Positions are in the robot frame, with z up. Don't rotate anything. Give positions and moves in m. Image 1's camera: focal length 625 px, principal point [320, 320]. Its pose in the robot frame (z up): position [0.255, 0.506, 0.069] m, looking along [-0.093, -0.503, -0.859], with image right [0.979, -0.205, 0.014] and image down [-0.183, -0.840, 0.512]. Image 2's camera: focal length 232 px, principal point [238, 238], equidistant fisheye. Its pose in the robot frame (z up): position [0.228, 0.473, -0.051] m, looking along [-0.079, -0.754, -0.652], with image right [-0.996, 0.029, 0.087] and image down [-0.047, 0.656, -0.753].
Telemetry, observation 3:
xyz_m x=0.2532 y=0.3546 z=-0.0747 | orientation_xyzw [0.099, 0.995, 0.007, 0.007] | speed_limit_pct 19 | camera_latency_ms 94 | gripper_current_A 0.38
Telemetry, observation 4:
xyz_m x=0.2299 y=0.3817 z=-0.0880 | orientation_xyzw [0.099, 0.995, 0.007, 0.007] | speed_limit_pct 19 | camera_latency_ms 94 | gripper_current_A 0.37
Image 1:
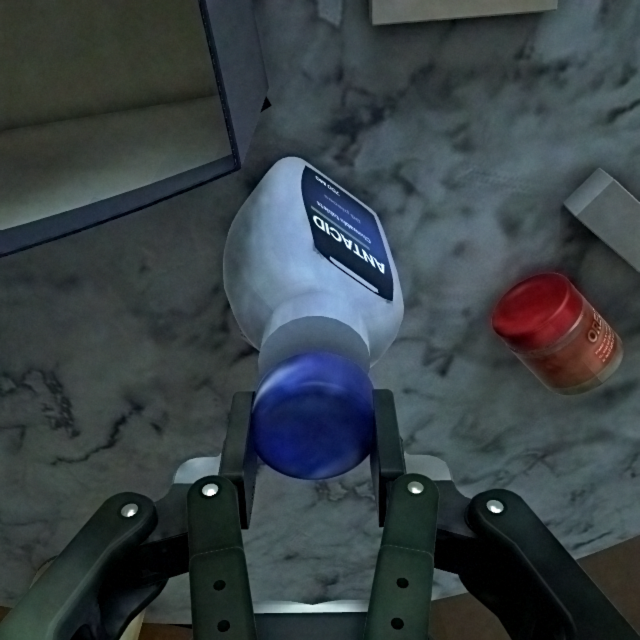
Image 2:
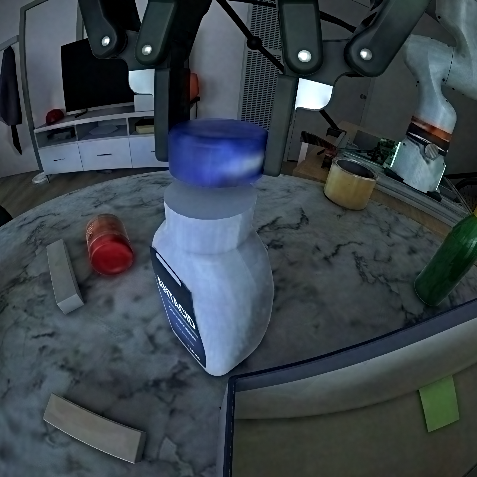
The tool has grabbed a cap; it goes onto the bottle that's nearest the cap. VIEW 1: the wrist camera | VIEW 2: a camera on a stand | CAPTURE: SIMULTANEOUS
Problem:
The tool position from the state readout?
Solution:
x=0.2299 y=0.3817 z=-0.0880
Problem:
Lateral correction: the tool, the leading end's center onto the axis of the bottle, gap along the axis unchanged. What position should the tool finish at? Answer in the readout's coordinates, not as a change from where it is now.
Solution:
x=0.2319 y=0.3908 z=-0.0880
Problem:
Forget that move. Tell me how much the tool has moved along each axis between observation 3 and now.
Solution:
x=-0.0233 y=0.0271 z=-0.0133
